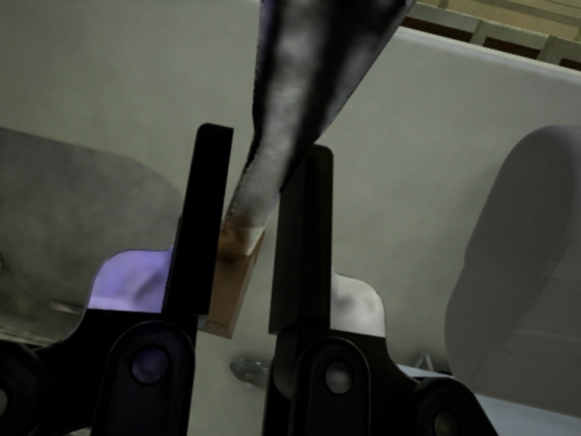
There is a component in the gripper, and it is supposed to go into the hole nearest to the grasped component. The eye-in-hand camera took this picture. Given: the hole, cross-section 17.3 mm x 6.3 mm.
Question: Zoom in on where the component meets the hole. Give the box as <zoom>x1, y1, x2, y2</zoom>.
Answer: <zoom>150, 190, 280, 320</zoom>
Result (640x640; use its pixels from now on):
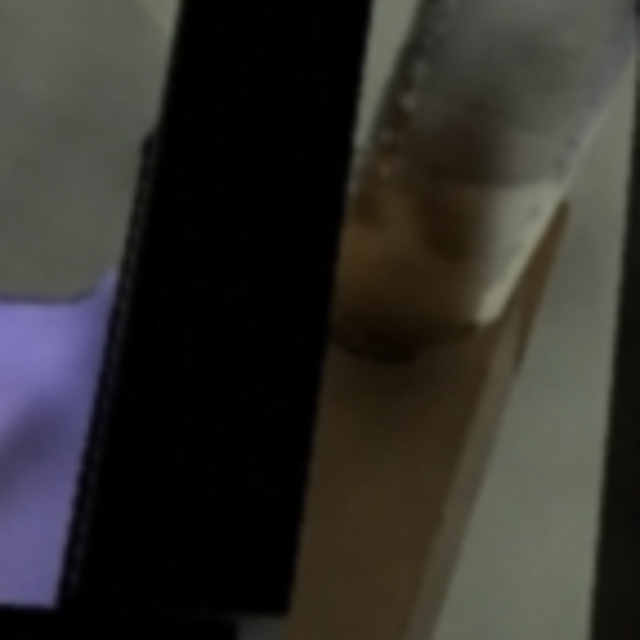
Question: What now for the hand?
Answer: Tilt the component's tail end 6° left and 9° away from the camera, pivoting on its leading end. Turn it 8° clockwise, as seen from its tail end. Shift the component 4.7 mm left and 2.6 mm away from the camera. Then push it straight in.
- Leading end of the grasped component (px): (389, 330)
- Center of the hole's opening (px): (336, 316)
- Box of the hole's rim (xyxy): [246, 271, 426, 362]
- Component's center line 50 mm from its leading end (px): (455, 179)
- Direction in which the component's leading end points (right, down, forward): [-0.25, 0.31, 0.92]
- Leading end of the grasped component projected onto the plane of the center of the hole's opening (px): (389, 334)
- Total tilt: 11°
